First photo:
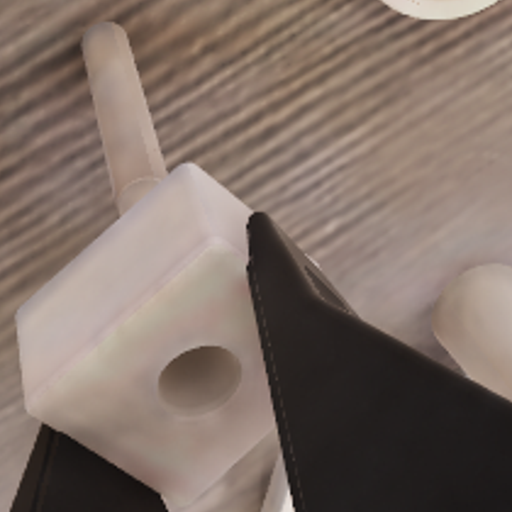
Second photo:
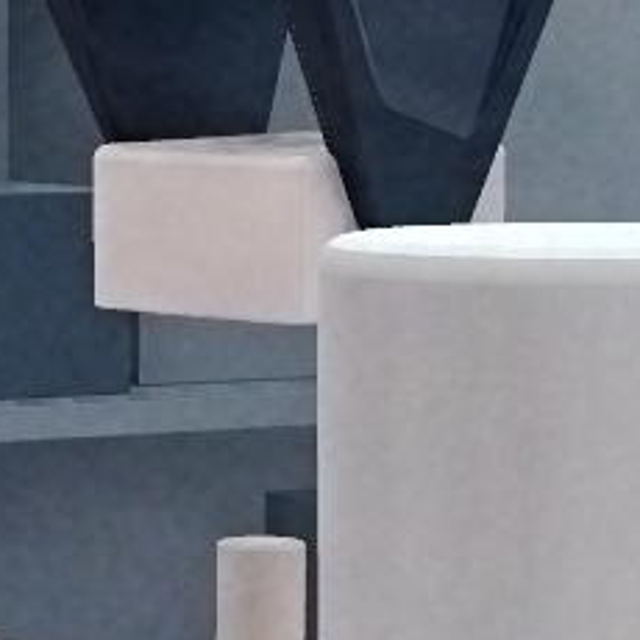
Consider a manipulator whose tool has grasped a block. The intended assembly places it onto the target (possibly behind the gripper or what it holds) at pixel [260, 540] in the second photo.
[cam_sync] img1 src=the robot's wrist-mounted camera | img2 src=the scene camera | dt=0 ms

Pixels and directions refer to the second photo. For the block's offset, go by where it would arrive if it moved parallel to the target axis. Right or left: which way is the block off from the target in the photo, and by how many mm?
Right, 3.4 mm
